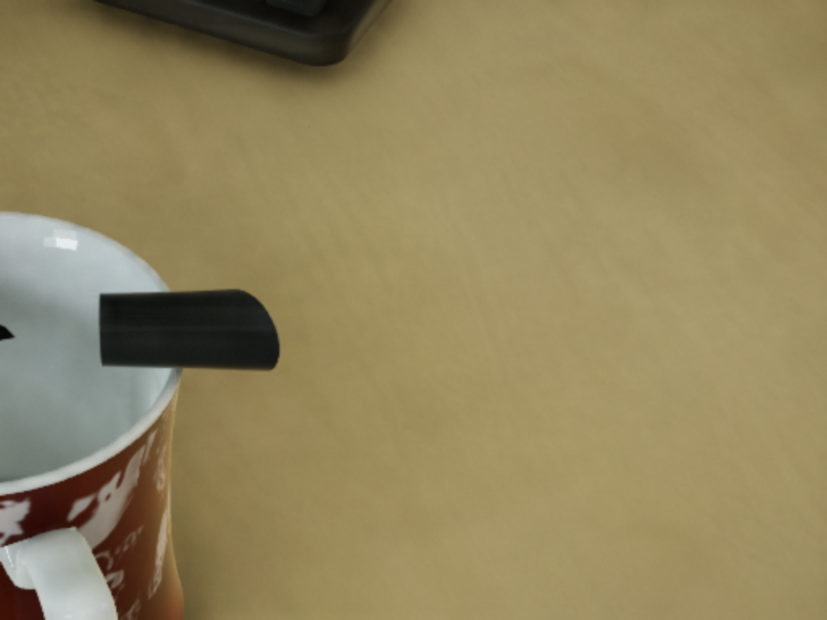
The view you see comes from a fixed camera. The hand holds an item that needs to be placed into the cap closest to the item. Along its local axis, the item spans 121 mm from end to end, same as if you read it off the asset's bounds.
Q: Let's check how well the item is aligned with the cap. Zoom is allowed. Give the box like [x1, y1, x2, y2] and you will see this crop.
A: [0, 250, 170, 420]
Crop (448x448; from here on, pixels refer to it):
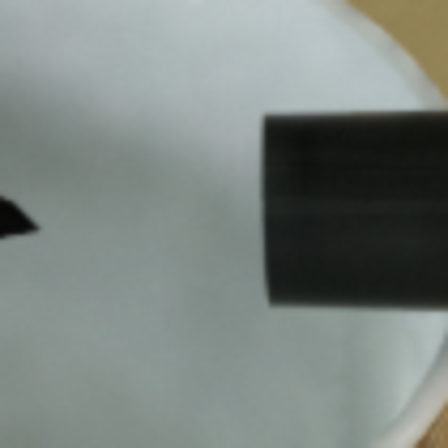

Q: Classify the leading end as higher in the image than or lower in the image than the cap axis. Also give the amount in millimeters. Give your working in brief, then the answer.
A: Leading end at (42, 230), cap at (265, 210)
Gap along the axis ≈ 18.4 mm
Pushed straight in, it lands at (267, 226)
Its miss has a component of 15.7 px toward the bottom of the picture
Scale that way ≈ 12.19 px/mm
Offset = 15.7 / 12.19 = 1.3 mm
So: Lower, 1.3 mm

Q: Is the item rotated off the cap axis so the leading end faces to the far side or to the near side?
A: Far side

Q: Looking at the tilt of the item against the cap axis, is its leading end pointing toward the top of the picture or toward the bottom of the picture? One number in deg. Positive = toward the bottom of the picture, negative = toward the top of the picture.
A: 18

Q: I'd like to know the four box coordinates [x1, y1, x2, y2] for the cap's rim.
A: [262, 126, 268, 294]

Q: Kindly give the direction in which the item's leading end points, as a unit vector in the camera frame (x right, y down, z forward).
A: [0.91, 0.30, 0.30]
